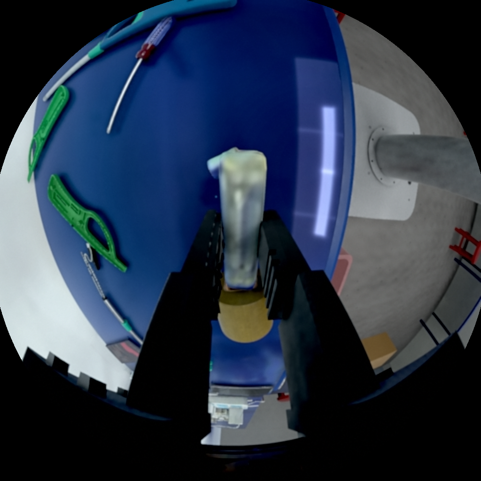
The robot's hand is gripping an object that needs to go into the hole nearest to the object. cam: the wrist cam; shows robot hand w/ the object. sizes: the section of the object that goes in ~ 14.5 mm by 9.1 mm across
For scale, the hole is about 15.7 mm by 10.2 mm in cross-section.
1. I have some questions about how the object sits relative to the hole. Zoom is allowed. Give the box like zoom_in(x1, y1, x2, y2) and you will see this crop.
zoom_in(150, 160, 320, 330)
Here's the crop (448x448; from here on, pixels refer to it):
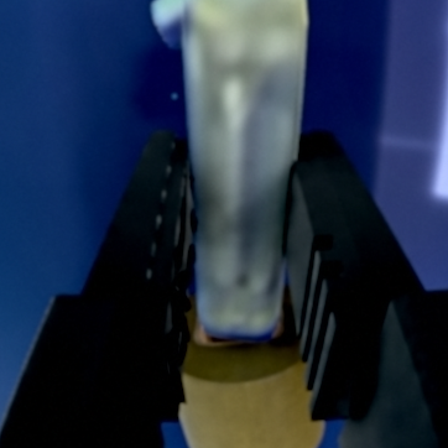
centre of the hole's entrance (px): [239, 324]
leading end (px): [239, 326]
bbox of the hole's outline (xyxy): [198, 305, 280, 344]
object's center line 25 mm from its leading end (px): [241, 223]
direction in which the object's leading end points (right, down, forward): [-0.01, 0.80, 0.59]
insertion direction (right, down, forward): [0.12, 0.90, 0.41]
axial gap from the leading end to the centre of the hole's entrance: 0.001 m
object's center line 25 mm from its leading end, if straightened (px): [221, 207]
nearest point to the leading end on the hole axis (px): [238, 318]
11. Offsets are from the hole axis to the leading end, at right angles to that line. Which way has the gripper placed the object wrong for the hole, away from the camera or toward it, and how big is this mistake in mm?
Toward the camera, 3 mm.
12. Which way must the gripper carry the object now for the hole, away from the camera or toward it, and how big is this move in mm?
Away from the camera, 3 mm.
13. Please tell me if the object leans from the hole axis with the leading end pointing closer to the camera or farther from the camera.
farther
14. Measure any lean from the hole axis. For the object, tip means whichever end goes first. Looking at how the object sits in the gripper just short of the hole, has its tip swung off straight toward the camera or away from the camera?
Its tip has swung 13° away from the camera.
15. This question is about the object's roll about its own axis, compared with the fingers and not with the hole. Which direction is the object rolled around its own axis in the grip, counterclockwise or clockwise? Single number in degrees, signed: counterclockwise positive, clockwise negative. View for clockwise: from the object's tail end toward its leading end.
-9
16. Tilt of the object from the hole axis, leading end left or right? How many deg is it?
6° left
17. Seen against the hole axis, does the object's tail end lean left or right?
right
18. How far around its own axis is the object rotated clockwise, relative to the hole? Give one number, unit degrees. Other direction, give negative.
8
